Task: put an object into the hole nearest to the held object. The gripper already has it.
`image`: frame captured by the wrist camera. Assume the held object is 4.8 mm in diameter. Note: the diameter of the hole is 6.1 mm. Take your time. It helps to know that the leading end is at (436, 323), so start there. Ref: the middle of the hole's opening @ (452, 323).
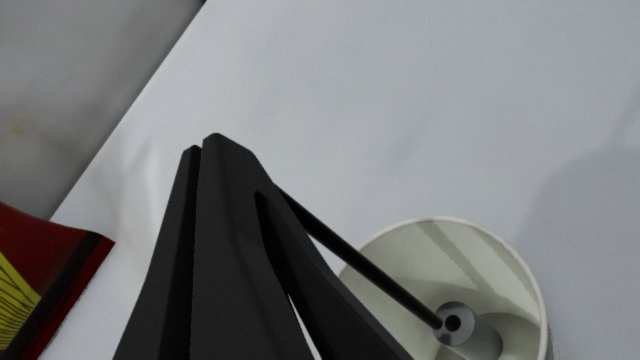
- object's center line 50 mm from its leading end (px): (367, 269)
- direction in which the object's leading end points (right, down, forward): [0.53, 0.48, 0.70]
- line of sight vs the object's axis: 30°
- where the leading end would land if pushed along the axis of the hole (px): (447, 331)

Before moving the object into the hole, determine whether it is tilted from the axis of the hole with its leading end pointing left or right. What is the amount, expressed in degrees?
right, 2°

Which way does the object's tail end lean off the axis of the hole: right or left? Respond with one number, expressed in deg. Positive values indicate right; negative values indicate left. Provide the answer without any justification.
-2

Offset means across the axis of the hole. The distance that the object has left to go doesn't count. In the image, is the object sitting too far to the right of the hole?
No

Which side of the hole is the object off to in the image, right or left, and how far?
Left, 2.3 mm

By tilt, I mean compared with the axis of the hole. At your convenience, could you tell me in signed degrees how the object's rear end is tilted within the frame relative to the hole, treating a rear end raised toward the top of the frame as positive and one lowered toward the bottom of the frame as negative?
+4°

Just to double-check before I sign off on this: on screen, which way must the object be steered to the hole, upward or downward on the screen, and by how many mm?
Upward, 2.5 mm
